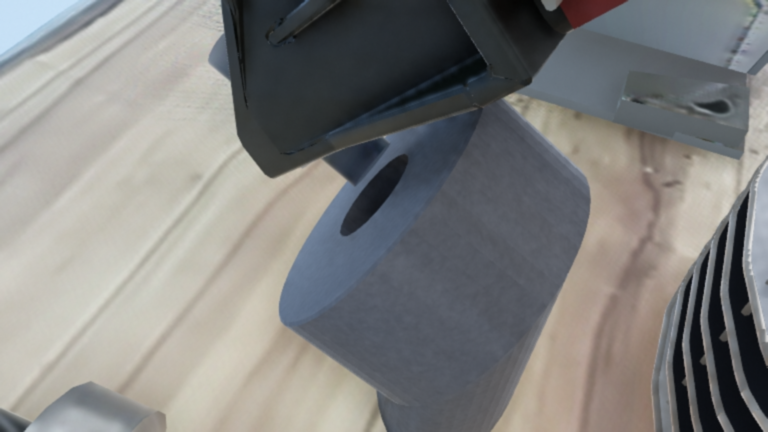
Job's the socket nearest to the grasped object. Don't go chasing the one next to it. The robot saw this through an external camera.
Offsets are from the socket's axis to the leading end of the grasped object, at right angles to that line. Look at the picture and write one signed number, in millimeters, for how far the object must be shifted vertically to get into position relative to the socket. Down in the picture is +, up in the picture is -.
+5.1 mm
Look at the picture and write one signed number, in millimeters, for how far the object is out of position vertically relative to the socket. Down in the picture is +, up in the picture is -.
-5.1 mm
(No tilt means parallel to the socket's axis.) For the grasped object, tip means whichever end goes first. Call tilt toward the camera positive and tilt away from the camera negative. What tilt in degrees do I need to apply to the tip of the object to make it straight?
-16°
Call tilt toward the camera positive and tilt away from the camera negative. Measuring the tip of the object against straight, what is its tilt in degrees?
+16°
